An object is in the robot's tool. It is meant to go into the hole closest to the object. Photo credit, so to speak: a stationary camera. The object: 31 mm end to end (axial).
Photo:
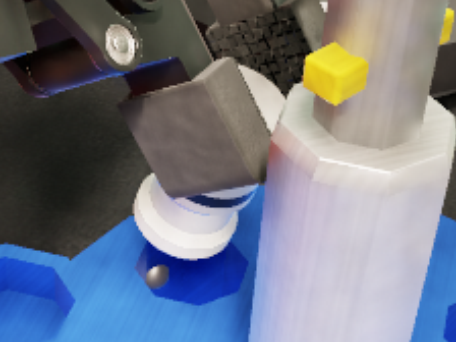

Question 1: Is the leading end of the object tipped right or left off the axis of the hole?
left
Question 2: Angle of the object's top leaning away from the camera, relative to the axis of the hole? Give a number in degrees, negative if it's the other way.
-9
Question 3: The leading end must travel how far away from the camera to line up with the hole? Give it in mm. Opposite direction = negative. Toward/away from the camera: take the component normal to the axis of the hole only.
-6
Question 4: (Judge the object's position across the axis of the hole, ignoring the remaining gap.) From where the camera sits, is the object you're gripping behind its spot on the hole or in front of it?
Behind
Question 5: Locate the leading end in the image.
(181, 222)
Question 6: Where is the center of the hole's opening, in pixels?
(192, 265)
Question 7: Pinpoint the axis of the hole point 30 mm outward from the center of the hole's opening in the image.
(200, 126)
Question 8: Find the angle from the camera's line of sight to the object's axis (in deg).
42°
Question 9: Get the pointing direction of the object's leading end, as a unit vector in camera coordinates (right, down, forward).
[-0.32, 0.62, 0.72]
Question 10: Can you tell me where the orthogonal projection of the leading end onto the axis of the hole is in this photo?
(193, 244)
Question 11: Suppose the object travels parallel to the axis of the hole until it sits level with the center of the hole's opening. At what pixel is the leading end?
(180, 243)
